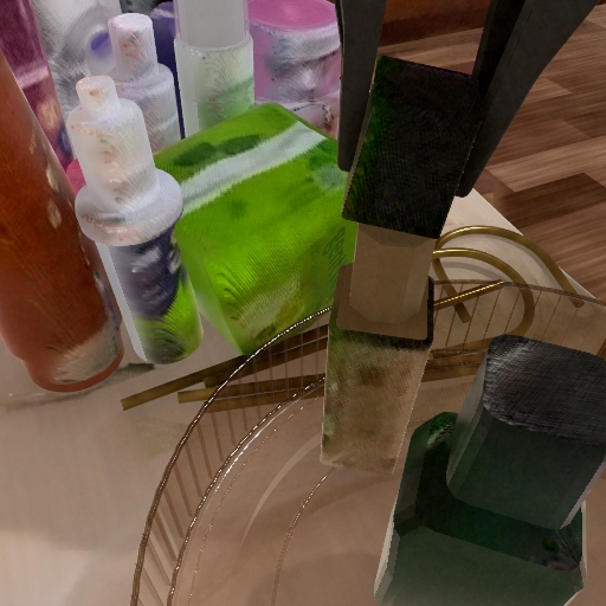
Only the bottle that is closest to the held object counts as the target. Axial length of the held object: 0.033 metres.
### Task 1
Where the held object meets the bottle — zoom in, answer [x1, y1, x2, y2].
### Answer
[300, 50, 580, 330]
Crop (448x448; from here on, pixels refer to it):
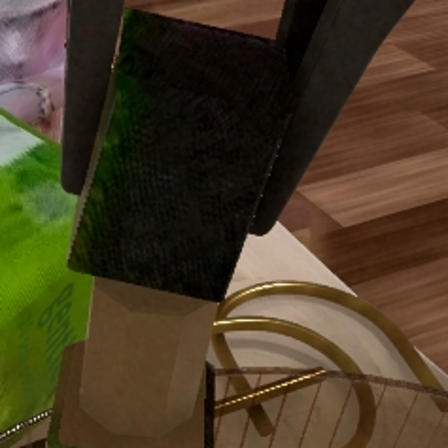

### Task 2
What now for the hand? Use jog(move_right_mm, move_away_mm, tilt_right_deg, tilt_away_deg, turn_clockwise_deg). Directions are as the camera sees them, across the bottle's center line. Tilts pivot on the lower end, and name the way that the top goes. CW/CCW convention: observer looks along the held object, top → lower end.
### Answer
jog(2.5, -6.7, -7, -1, 0)

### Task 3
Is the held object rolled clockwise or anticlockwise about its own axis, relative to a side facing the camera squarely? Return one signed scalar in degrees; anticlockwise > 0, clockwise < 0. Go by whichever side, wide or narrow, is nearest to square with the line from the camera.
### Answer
+8
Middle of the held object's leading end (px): (148, 235)
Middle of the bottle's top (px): (156, 275)
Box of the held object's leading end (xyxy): [64, 174, 225, 304]
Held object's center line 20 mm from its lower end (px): (180, 135)
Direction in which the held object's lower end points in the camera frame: [-0.15, 0.69, 0.70]
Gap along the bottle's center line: 0.37 cm
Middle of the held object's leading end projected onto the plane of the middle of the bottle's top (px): (146, 252)
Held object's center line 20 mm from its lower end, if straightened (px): (165, 133)
